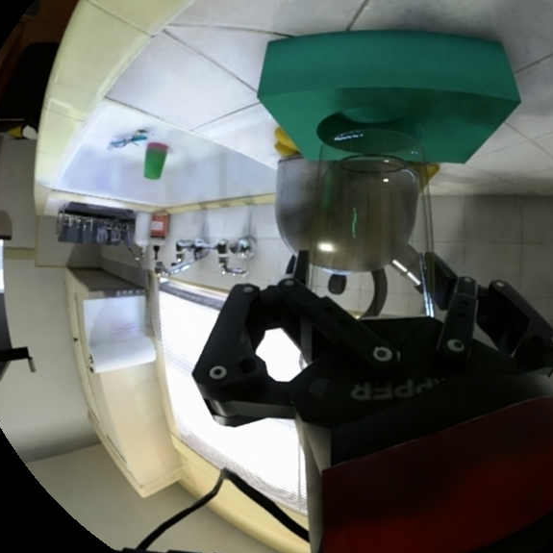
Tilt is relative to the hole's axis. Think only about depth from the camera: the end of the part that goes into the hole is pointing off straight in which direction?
Toward the camera
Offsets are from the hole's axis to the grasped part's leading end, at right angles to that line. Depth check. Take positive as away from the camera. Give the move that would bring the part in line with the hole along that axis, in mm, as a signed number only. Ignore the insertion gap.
+7
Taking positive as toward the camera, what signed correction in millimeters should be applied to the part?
-7 mm
